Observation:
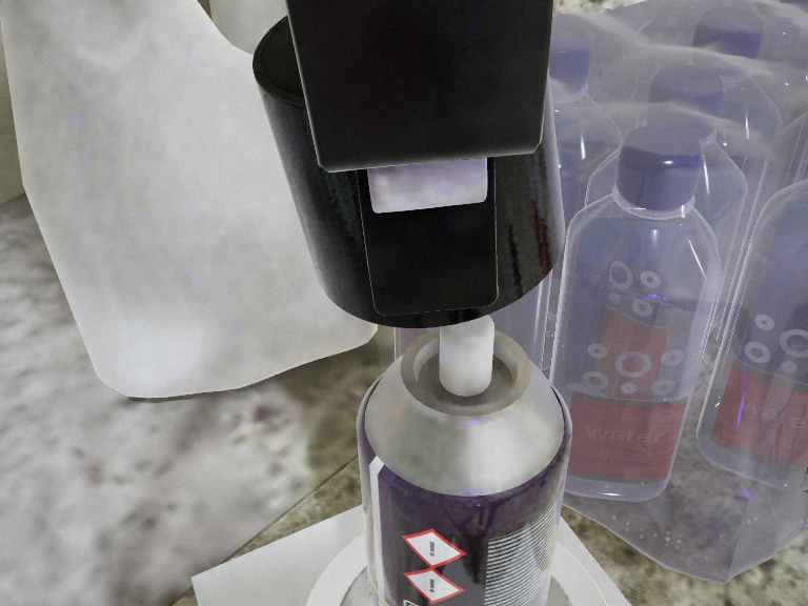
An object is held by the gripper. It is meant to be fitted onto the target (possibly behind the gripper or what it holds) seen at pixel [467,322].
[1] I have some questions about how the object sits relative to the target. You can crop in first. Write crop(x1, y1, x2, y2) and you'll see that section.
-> crop(190, 80, 590, 480)
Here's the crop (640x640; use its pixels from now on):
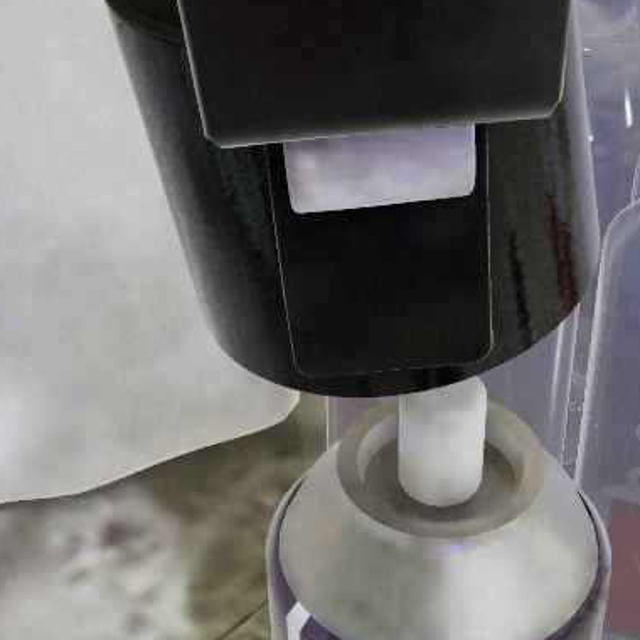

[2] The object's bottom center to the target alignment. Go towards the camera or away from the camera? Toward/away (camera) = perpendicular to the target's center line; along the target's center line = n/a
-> Towards

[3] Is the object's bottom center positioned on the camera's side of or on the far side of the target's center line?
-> Far side

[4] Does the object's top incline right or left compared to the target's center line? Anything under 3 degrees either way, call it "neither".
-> Left

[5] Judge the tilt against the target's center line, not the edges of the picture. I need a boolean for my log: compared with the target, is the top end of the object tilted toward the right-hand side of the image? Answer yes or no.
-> no
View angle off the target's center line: 48 degrees
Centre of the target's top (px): (443,387)
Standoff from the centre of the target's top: 20.2 mm
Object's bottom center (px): (396,258)
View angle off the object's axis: 53 degrees
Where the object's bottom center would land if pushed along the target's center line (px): (395,375)

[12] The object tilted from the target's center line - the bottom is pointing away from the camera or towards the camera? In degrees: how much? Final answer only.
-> 2 degrees away

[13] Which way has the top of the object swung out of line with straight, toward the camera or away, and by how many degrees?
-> Toward the camera, 2°

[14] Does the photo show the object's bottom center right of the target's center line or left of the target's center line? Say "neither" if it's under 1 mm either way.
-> Left

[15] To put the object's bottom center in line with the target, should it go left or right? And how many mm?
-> 6.6 mm right
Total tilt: 10 degrees
